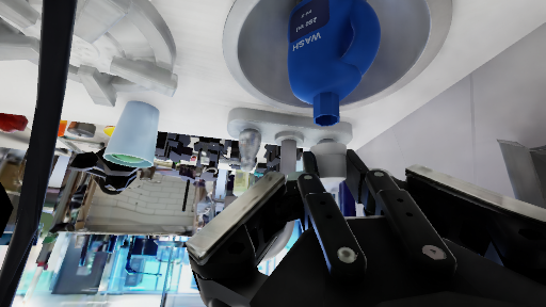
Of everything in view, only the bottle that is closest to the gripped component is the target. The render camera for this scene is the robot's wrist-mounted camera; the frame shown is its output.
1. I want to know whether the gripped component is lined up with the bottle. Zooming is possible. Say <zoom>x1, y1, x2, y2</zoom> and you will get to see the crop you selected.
<zoom>270, 100, 380, 210</zoom>
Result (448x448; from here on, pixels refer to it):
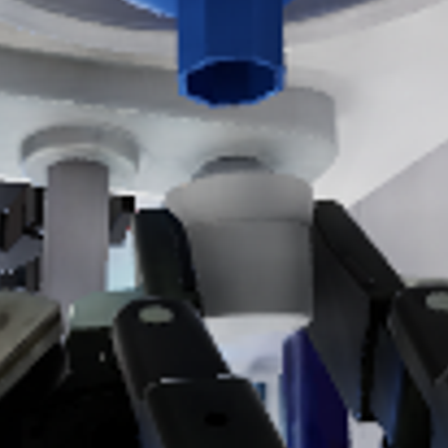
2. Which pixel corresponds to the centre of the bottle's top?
(231, 83)
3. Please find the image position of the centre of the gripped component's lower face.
(236, 194)
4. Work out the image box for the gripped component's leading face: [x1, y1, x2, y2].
[162, 170, 312, 214]
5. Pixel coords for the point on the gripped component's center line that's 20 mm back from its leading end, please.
(245, 308)
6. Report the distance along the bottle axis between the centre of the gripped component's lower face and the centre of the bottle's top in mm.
21.6 mm
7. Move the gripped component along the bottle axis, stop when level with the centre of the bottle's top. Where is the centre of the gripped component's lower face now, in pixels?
(232, 83)
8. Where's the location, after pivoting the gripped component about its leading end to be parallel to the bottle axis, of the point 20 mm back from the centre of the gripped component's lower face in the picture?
(240, 306)
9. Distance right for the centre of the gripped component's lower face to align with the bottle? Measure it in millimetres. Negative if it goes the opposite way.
-0.2
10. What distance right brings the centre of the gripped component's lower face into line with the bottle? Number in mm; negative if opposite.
-0.2
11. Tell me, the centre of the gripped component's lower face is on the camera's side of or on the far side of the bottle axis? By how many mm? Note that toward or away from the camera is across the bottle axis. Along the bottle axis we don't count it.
Far side, 0.3 mm
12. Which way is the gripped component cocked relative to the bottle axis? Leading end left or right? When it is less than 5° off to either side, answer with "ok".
ok
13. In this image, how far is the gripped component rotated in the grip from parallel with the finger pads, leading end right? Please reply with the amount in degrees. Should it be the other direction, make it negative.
1
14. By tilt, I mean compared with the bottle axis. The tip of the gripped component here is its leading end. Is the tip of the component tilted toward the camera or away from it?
toward
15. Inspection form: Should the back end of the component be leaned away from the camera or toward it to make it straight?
The back end should be leaned 5° toward the camera.
